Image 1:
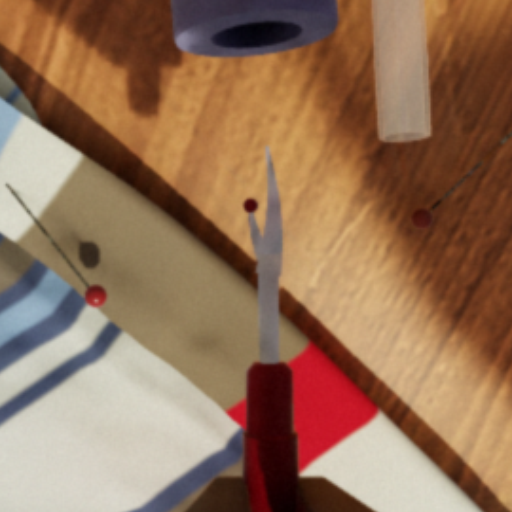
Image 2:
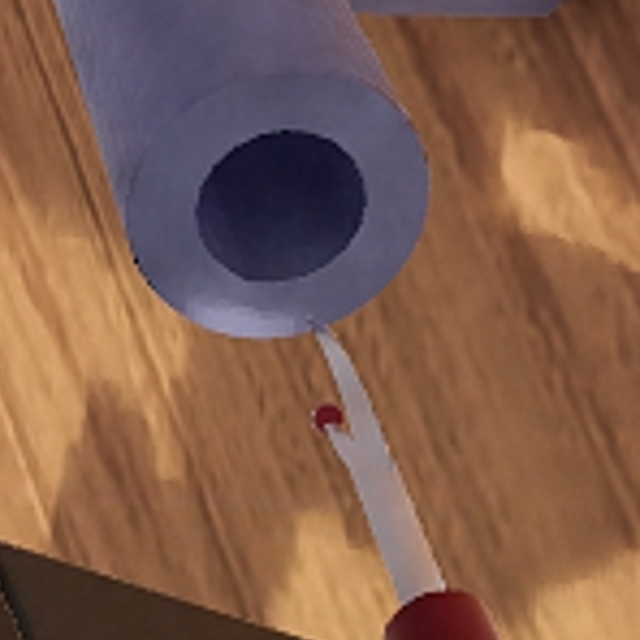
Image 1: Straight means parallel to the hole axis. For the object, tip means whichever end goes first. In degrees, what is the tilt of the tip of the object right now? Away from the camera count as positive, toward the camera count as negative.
-2°
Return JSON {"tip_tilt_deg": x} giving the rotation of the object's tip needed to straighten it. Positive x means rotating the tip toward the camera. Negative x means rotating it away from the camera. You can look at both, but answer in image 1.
{"tip_tilt_deg": -2}
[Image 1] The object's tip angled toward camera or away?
toward
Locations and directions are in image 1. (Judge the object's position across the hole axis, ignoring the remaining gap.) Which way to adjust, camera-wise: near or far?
Far.
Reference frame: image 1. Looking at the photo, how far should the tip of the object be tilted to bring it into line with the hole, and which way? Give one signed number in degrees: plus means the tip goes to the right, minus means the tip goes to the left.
-4°
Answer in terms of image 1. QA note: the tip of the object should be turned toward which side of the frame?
Left
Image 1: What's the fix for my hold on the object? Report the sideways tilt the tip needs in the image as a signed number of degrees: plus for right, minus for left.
-4°
